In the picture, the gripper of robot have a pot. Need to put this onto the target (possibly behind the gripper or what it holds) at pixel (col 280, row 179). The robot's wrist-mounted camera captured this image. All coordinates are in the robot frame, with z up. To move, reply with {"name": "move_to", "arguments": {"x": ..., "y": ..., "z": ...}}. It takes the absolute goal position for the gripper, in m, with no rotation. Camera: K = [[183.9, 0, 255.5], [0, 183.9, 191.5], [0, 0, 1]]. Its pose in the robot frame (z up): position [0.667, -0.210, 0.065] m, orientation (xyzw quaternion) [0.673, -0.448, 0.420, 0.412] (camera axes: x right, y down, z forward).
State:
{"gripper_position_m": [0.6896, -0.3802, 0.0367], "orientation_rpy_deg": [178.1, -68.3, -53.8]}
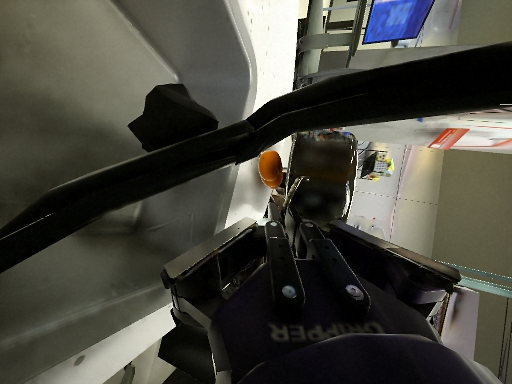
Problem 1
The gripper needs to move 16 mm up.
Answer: {"name": "move_to", "arguments": {"x": 0.6896, "y": -0.3802, "z": 0.0527}}
